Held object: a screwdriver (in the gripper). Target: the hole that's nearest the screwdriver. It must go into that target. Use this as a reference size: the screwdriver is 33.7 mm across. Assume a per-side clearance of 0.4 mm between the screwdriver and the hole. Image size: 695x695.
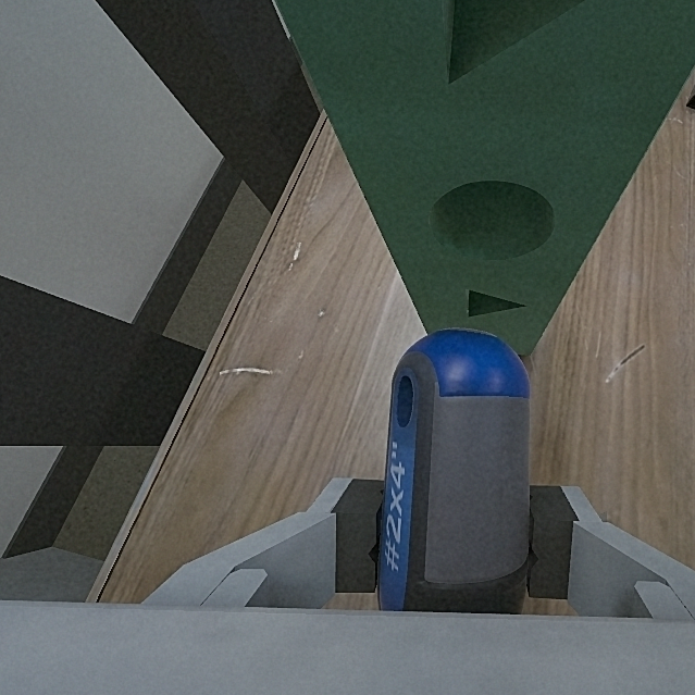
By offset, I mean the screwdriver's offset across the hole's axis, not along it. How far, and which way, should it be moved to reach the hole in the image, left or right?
6.3 mm right

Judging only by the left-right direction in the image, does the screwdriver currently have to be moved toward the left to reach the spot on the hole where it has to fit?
No

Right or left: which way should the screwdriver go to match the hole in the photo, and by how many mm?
Right, 6.3 mm

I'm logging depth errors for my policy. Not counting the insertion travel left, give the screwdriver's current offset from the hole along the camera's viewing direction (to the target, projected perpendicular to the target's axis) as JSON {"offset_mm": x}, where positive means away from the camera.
{"offset_mm": 1.3}

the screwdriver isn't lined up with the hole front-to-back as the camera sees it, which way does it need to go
forward, toward the camera

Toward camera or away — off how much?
1.3 mm away from the camera.

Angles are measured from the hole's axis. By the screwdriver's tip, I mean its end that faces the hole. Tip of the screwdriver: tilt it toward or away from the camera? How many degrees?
Away, 7°

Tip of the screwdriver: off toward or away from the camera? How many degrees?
Toward, 7°
